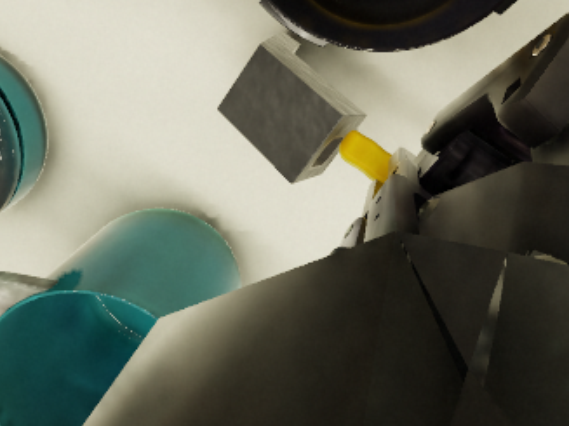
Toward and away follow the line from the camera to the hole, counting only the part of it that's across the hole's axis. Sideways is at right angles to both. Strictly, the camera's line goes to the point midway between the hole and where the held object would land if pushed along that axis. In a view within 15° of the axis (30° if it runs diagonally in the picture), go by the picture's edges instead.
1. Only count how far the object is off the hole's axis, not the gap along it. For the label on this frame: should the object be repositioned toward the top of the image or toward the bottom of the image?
Bottom
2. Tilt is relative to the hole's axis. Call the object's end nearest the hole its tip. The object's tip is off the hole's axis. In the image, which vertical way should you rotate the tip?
Up
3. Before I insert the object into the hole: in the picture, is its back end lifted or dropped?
Lifted
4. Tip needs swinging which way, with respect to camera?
Away from the camera.
